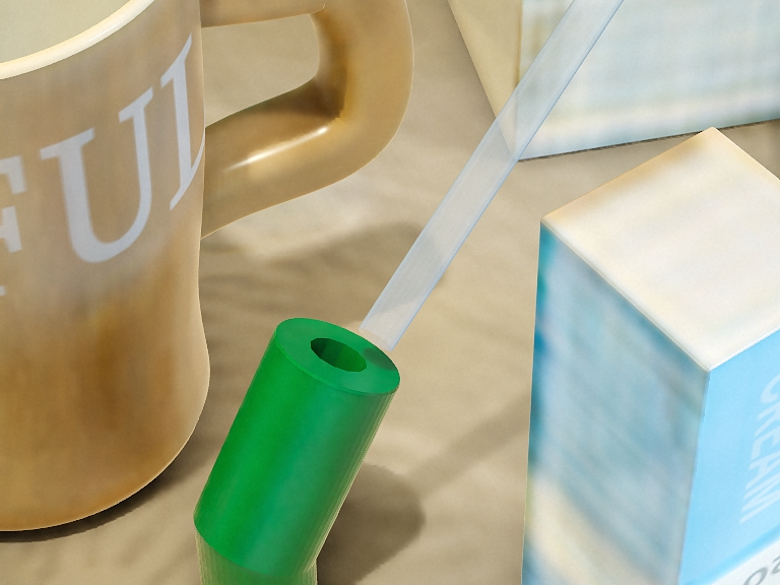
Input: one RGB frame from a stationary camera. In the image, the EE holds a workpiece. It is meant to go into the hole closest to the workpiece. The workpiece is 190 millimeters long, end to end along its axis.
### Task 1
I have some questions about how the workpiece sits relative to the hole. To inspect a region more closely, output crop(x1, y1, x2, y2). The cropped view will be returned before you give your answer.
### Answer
crop(250, 210, 470, 430)
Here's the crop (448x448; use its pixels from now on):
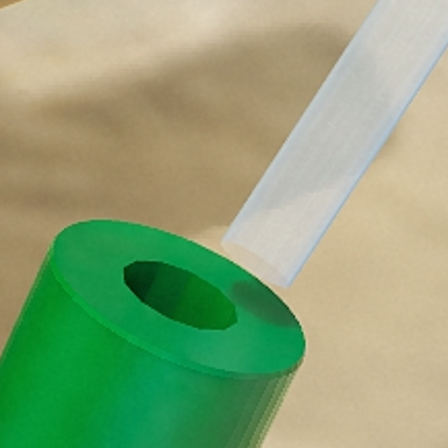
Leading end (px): (255, 264)
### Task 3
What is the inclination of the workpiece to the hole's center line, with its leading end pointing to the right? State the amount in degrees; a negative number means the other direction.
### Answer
-8
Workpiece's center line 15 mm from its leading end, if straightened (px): (317, 130)
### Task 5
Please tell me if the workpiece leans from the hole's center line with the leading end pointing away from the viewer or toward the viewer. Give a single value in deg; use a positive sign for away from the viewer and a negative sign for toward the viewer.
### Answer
-11
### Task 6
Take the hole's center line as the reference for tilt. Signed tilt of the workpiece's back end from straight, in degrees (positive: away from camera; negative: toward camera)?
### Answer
+11°
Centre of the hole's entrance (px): (180, 295)
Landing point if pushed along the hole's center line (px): (235, 306)
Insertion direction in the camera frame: [-0.39, 0.84, 0.37]
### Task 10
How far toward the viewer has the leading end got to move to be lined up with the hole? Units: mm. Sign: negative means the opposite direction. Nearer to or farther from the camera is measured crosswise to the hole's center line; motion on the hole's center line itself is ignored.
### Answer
+3
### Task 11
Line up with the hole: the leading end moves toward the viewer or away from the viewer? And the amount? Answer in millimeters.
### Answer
3 mm toward
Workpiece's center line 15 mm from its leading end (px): (340, 134)
